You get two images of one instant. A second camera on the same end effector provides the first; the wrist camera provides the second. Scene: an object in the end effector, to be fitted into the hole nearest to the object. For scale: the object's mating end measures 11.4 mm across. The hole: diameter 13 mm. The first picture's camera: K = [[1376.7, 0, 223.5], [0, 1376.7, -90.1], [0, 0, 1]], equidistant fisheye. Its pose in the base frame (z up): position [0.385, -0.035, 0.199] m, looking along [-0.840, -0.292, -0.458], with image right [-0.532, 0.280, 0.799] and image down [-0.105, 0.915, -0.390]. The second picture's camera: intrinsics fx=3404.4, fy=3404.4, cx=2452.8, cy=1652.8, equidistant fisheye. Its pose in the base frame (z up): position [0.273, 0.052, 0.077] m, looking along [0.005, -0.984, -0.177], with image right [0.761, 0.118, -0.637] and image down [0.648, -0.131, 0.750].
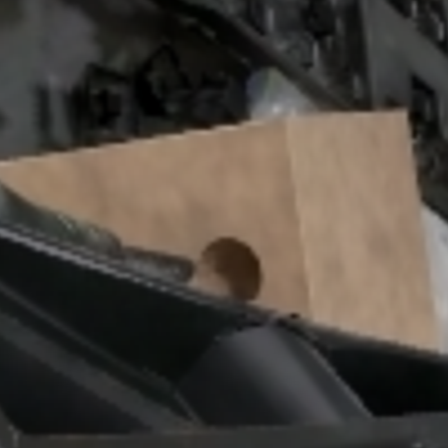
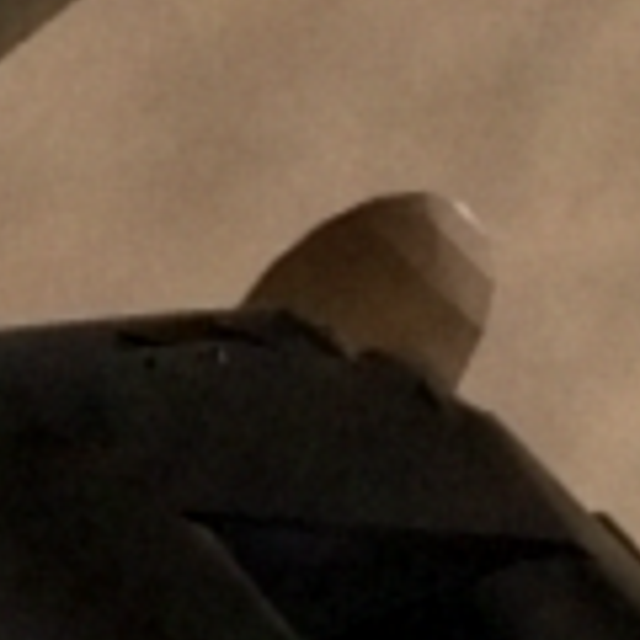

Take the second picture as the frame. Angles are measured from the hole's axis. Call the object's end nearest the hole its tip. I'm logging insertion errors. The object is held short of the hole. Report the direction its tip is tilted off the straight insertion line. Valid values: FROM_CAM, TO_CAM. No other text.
TO_CAM
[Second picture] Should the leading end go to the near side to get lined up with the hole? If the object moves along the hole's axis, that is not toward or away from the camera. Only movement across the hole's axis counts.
yes
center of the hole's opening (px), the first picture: [229, 275]
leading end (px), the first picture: [184, 269]
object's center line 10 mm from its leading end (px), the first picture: [149, 265]
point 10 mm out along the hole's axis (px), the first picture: [196, 282]
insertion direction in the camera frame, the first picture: [0.53, 0.11, 0.84]
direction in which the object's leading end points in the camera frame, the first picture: [0.52, 0.29, 0.80]
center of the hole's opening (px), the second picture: [347, 353]
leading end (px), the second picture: [563, 559]
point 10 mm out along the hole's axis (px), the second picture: [501, 501]
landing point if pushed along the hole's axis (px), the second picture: [377, 381]
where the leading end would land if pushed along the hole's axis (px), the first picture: [224, 261]
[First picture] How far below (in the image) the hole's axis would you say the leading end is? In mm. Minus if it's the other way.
-2
